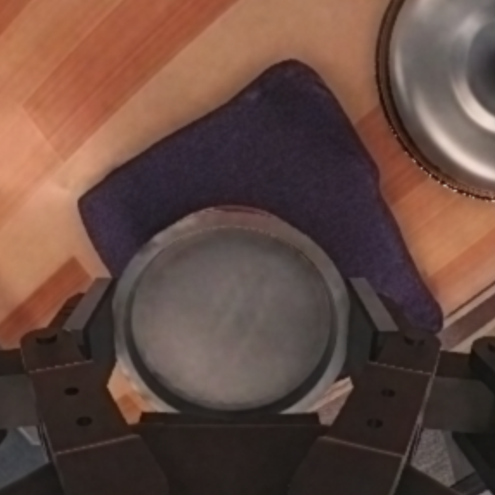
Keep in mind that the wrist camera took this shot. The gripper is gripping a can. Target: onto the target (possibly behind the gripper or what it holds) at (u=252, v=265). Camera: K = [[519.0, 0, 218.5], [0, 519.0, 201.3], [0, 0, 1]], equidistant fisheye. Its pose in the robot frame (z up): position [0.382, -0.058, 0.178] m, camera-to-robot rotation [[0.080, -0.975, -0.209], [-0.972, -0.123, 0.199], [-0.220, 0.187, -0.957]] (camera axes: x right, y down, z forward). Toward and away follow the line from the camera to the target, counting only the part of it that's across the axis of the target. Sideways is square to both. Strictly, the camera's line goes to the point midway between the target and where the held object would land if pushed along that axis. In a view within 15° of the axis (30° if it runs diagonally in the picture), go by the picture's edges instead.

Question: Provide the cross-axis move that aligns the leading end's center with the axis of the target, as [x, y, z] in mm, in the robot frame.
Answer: [8.6, -4.6, 0.0]
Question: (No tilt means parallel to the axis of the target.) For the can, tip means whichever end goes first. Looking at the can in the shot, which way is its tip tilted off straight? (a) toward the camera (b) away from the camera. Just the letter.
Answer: b
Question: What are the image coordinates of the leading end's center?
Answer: (231,296)
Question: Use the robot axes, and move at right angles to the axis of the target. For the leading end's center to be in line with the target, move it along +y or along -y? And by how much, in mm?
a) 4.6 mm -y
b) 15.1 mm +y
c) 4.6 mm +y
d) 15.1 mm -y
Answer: a
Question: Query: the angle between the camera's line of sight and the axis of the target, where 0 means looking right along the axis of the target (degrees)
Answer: 20
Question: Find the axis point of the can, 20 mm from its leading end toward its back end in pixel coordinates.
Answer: (230,318)
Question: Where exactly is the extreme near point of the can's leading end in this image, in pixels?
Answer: (273,214)
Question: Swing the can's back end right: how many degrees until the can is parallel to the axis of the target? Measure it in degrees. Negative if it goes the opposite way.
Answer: -8
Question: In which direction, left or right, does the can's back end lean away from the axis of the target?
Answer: right
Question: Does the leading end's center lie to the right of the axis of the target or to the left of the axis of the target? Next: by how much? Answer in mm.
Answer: 1.2 mm left
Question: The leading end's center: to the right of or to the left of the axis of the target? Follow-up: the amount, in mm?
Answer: 1.2 mm left
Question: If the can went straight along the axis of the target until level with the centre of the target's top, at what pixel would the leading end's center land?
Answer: (237,286)
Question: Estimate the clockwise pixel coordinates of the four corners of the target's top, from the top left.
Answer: (62,189), (310,47), (450,338), (203,432)
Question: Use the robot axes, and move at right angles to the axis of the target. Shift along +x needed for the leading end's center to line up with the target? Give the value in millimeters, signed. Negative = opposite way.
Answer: 8.6
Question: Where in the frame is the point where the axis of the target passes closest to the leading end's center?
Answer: (247,274)
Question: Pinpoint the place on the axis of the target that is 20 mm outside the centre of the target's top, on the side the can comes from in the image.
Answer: (242,285)
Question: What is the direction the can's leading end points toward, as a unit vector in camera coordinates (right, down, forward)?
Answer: [0.03, -0.14, 0.99]
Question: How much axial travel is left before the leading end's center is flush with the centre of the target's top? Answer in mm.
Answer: 9.9 mm
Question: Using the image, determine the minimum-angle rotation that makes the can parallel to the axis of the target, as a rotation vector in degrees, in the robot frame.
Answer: [-10, -4, 0]
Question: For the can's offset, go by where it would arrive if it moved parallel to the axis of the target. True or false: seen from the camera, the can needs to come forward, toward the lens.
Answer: True
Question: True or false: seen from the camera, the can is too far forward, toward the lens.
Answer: False
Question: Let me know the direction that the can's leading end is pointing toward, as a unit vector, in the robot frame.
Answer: [-0.06, 0.18, -0.98]
